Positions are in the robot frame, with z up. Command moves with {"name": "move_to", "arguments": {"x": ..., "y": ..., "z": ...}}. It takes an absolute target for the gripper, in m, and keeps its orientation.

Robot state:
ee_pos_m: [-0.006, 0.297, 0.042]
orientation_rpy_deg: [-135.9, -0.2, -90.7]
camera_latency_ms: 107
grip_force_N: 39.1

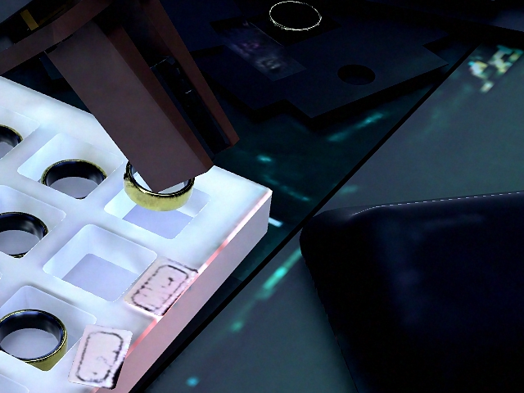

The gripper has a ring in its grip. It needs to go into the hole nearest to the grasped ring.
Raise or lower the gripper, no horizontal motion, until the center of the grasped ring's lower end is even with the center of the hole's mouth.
{"name": "move_to", "arguments": {"x": -0.006, "y": 0.297, "z": 0.035}}
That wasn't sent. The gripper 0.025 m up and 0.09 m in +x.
{"name": "move_to", "arguments": {"x": 0.084, "y": 0.297, "z": 0.067}}
